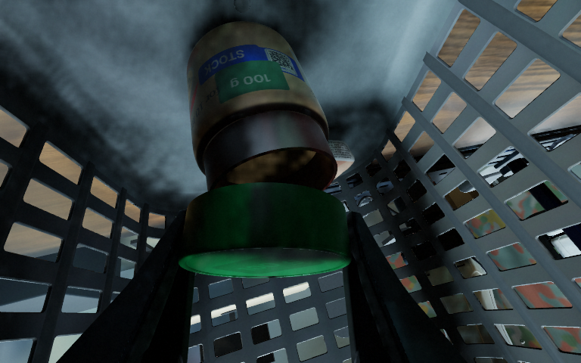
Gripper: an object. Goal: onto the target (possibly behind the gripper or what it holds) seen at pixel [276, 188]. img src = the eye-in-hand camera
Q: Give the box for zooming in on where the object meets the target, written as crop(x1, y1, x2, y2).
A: crop(150, 80, 430, 360)
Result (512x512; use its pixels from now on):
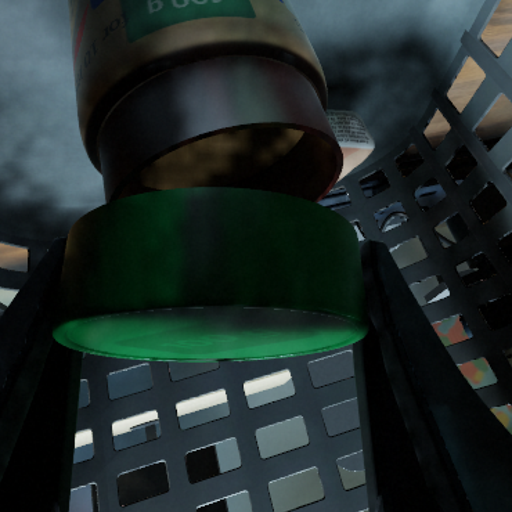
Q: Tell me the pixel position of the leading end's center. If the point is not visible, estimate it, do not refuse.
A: [217, 253]
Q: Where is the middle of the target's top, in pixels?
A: [231, 198]
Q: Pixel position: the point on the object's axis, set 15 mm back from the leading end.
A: [216, 316]
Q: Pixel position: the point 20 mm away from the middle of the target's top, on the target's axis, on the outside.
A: [252, 273]
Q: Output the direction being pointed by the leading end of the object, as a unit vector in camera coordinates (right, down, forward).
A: [-0.03, -0.87, 0.48]
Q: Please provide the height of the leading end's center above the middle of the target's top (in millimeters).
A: 11.8 mm
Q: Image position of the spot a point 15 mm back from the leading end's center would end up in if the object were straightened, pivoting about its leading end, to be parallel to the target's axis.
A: [232, 314]
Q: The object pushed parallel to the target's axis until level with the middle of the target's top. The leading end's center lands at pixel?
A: [206, 210]
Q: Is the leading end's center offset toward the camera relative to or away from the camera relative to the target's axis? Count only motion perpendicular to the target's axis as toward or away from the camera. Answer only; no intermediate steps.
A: away
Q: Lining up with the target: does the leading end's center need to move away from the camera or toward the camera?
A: toward
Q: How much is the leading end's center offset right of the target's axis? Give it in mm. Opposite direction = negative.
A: -6.8
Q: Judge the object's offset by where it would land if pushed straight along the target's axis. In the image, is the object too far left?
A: Yes
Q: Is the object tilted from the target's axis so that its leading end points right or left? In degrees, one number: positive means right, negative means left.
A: 14
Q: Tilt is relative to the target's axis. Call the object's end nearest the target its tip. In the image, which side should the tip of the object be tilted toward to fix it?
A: Left
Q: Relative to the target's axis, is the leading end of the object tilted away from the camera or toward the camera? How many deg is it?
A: away, 1°
